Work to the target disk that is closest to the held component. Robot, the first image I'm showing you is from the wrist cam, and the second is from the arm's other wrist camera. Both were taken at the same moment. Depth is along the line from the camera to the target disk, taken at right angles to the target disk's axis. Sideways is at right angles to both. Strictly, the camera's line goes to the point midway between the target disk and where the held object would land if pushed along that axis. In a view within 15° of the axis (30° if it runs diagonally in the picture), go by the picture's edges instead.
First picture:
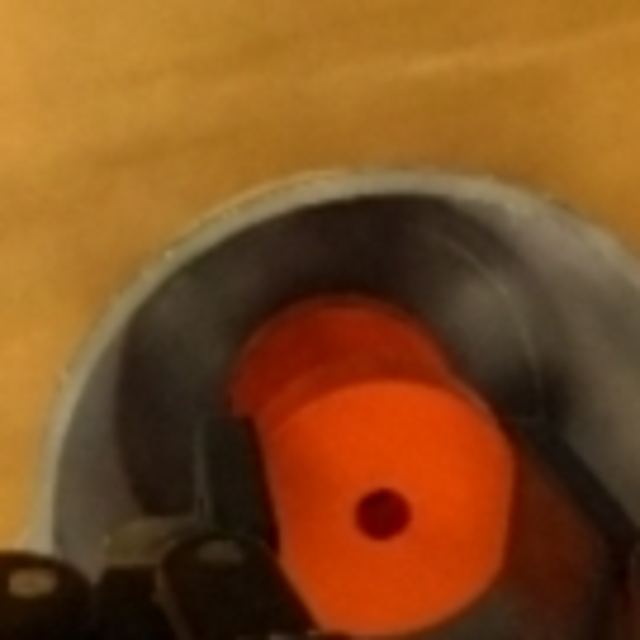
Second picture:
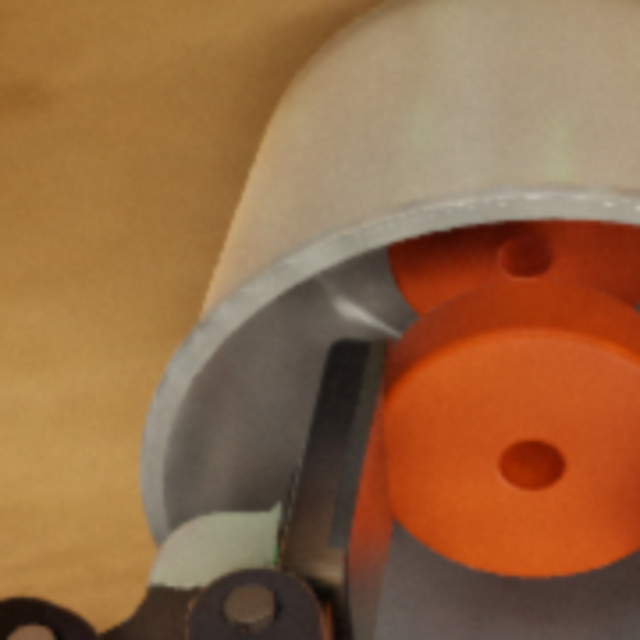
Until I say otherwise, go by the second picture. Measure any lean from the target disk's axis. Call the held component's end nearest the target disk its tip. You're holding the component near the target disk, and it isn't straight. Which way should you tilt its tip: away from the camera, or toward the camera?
toward
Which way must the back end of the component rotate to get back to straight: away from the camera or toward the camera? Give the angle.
Away from the camera, 6.1°
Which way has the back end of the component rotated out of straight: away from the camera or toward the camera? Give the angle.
Toward the camera, 6.1°
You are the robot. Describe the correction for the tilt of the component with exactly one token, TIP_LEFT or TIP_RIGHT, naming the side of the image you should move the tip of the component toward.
TIP_LEFT
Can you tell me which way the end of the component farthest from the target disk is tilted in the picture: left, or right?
Left
